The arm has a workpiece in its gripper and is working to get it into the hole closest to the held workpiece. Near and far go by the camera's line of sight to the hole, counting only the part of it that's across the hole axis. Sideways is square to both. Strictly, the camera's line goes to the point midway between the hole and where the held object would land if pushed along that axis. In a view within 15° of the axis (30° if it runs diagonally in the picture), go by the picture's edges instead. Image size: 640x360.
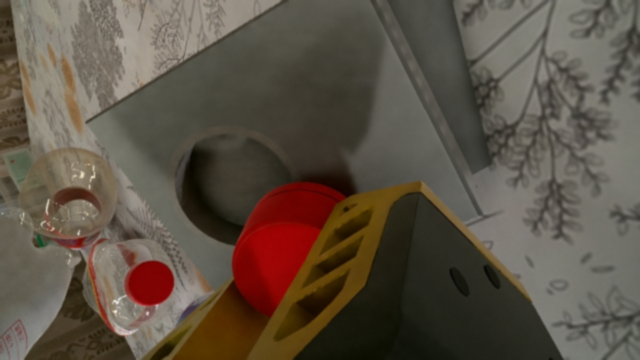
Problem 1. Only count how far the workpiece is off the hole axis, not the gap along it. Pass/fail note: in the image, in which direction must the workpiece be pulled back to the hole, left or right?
Left
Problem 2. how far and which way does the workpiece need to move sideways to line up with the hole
20.7 mm left
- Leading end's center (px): [308, 235]
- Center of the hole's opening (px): [235, 193]
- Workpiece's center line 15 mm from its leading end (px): [296, 272]
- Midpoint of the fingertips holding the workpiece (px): [311, 247]
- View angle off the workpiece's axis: 35°
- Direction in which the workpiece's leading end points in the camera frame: [0.15, -0.45, 0.88]
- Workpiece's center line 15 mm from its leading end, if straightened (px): [297, 272]
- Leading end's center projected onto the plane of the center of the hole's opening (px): [311, 226]
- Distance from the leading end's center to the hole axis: 20.7 mm
